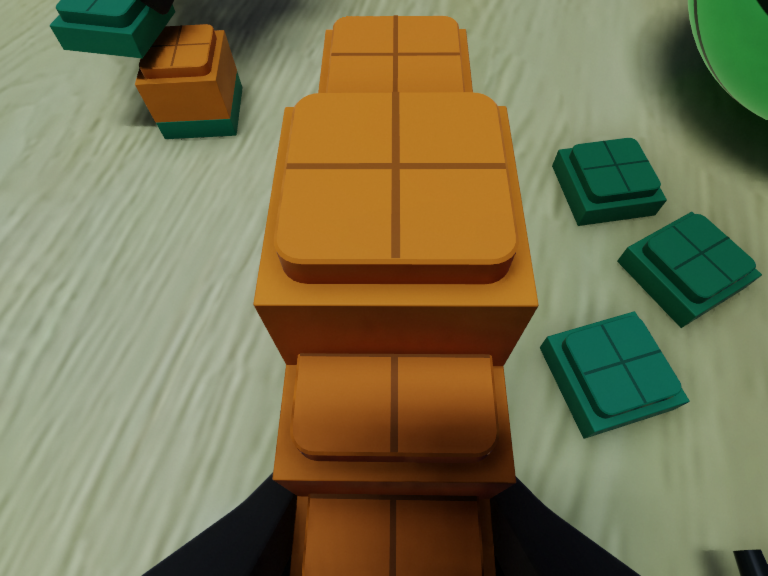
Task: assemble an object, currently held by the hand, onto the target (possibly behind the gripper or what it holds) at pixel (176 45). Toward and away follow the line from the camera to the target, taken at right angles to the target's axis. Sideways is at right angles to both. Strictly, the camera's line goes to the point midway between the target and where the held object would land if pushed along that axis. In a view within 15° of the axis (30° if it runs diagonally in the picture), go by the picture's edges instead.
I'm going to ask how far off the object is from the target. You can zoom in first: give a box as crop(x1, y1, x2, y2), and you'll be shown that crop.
crop(0, 0, 310, 310)
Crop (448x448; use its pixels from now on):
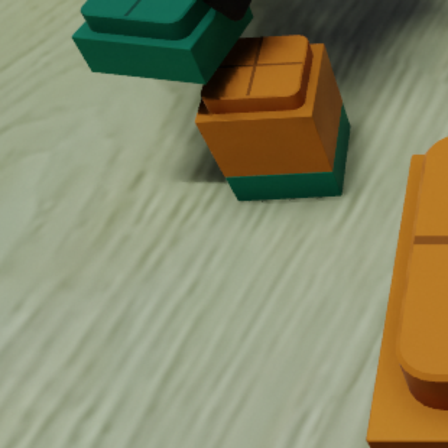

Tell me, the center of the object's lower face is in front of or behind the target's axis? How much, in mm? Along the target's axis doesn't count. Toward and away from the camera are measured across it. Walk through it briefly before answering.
Bottom at (175, 43), target at (255, 65)
Gap along the axis ≈ 5.1 mm
Pushed straight on, it lands at (184, 61)
Its miss has a component of 24.5 px away from the viewer
Scale that way ≈ 2.21 px/mm
Offset = 24.5 / 2.21 = 11.1 mm
=> 11.1 mm behind

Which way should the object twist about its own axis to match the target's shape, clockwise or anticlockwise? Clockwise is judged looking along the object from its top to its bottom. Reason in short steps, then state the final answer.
Across its bottom, its midline runs from (121, 38) to (231, 49)
Matched to the target, that would run from (116, 45) to (235, 42)
So it's rolled about 13° clockwise
=> anticlockwise

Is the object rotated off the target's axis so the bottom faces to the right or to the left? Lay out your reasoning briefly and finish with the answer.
Bottom at (175, 43)
10 mm back along its center line: (157, 6)
If it were straight, that would be at (156, 6)
The difference has a component of 1.5 px to the right
At about 4.06 px/mm, that's 1.5 / 4.06 = 0.4 mm
Its top leans asin(0.4 / 10) = 2° that way, so its bottom points to the left
=> left
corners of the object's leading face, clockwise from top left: (148, 6), (254, 17), (206, 84), (91, 72)
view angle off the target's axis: 59°
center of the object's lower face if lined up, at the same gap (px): (247, 47)
